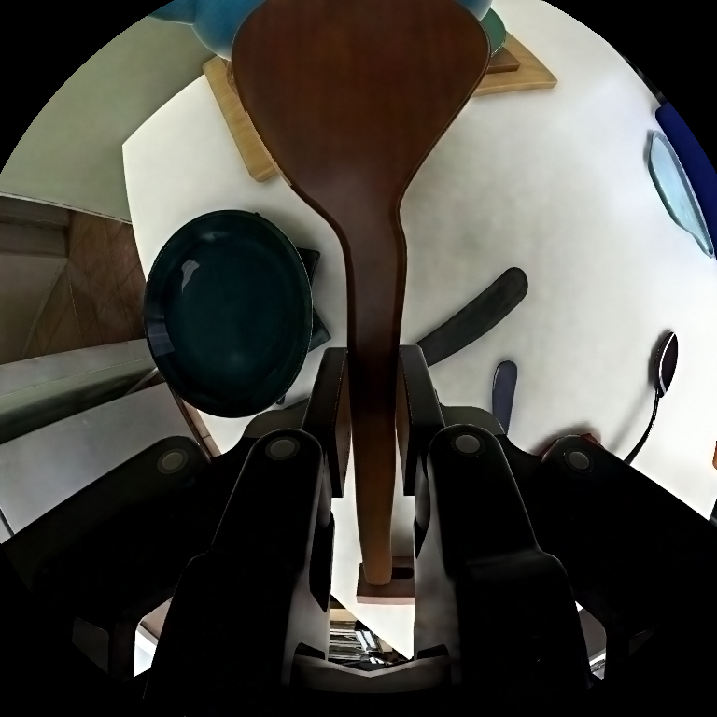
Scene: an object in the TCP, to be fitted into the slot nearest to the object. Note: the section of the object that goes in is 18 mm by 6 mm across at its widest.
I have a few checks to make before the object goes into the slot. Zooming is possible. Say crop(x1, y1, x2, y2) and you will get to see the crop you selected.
crop(290, 510, 410, 630)
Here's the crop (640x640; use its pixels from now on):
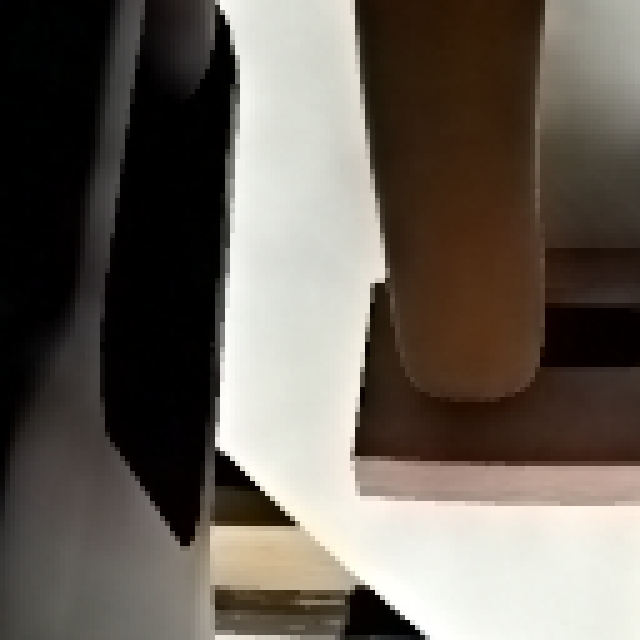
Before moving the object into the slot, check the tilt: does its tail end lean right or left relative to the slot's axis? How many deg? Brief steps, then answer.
Leading end at (470, 385)
50 mm back along its center line: (472, 257)
If it were straight, that would be at (475, 254)
The difference has a component of 3.0 px left
At about 8.97 px/mm, that's 3.0 / 8.97 = 0.3 mm
Its tail end leans asin(0.3 / 50) = 0° that way
So: 0 degrees
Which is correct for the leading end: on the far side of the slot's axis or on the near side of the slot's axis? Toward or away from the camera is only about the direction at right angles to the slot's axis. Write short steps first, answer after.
Leading end at (470, 385), slot at (571, 335)
Gap along the axis ≈ 0.4 mm
Pushed straight in, it lands at (470, 386)
Its miss has a component of 58.2 px to the near side
Scale that way ≈ 6.11 px/mm
Offset = 58.2 / 6.11 = 9.5 mm
So: Near side
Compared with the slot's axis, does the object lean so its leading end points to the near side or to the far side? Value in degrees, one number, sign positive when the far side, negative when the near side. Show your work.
If it were straight, the object would be seen about 19° from end-on
It's seen about 18° from end-on
Its tail end leans 19 - 18 = 1° to the near side, so its leading end points to the far side
So: +1
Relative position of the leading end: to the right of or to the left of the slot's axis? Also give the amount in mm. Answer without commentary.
13.0 mm left
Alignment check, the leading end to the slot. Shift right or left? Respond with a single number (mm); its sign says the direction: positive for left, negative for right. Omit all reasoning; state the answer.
-13.0
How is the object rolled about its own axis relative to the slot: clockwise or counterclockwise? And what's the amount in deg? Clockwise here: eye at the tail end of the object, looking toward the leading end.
3 degrees counterclockwise
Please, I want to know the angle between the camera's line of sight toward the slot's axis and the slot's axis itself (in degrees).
21
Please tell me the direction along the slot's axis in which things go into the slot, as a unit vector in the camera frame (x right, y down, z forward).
[0.04, 0.90, 0.43]
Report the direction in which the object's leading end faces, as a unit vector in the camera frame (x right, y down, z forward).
[0.05, 0.90, 0.43]
